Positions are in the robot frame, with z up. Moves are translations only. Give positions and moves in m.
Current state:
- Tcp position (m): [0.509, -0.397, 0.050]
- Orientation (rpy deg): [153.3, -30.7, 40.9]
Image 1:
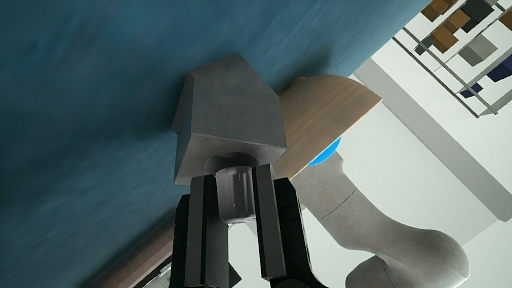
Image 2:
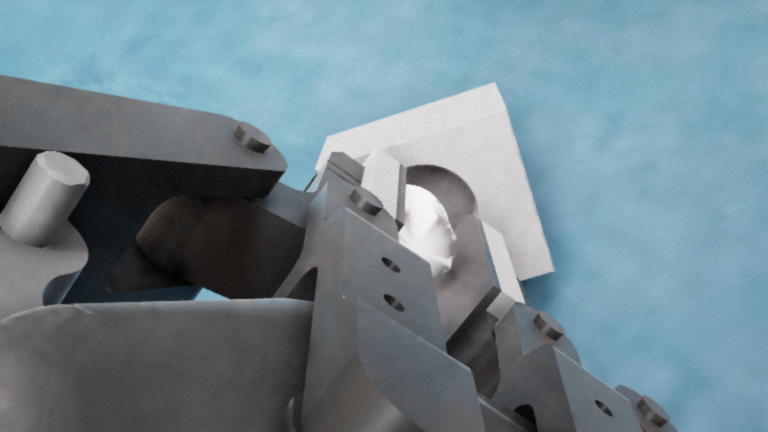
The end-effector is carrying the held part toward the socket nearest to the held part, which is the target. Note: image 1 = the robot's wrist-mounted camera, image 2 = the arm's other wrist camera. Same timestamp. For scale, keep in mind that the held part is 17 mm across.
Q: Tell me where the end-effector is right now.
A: [0.509, -0.397, 0.050]

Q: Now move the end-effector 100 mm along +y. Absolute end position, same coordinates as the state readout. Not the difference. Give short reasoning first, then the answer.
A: Now at [0.509, -0.397, 0.050]
Move by [0.000, 0.100, 0.000]
x: 0.509 + 0.000 = 0.509
y: -0.397 + 0.100 = -0.297
z: 0.050 + 0.000 = 0.050
Answer: [0.509, -0.297, 0.050]
